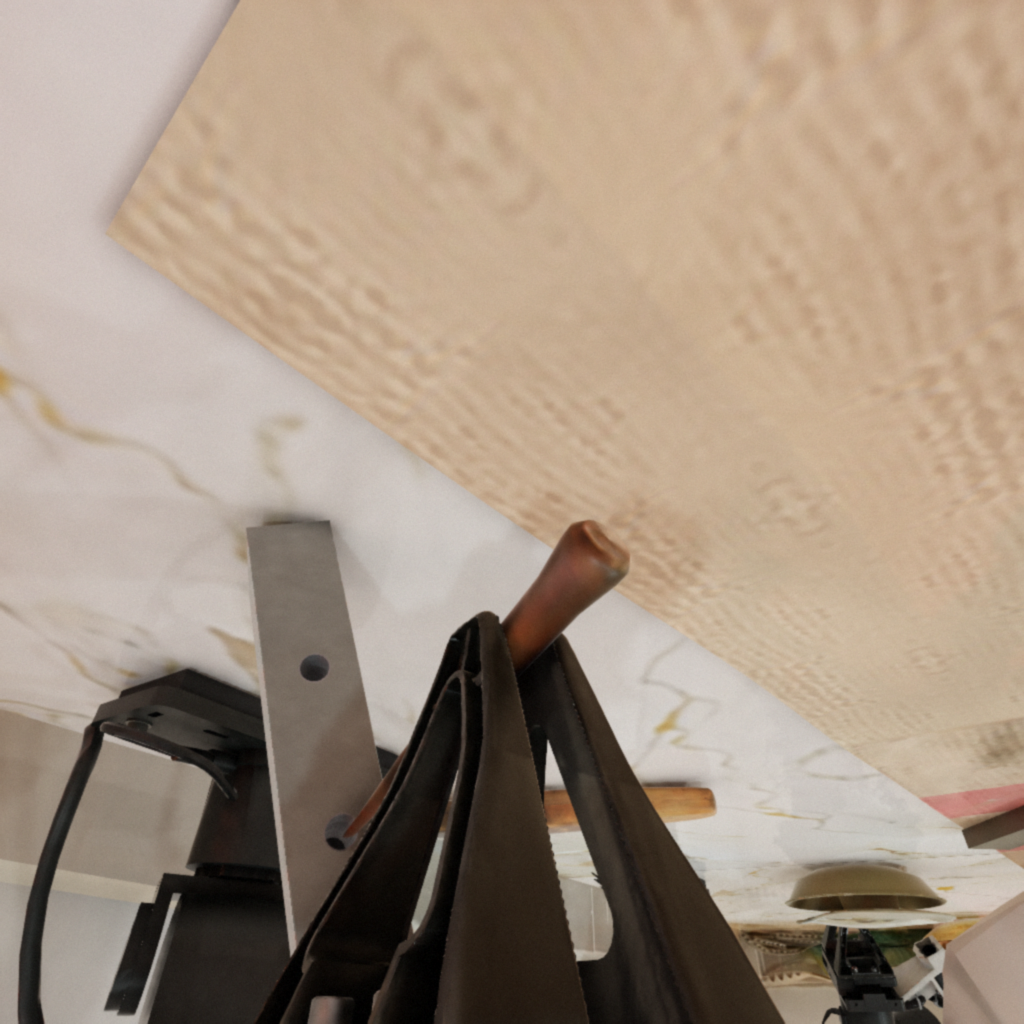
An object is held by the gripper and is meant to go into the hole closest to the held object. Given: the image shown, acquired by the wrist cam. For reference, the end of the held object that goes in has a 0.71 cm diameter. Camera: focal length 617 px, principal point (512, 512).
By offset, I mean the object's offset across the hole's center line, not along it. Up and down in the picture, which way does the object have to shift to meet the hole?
Up
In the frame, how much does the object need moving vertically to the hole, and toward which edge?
2 mm, toward the top edge
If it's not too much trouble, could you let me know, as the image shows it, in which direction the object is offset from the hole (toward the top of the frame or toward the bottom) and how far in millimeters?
Toward the bottom of the frame, 2 mm
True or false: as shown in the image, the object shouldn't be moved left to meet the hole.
False
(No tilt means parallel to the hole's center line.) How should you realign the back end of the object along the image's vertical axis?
Tilt it down
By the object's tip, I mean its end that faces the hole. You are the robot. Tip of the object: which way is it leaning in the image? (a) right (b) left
b
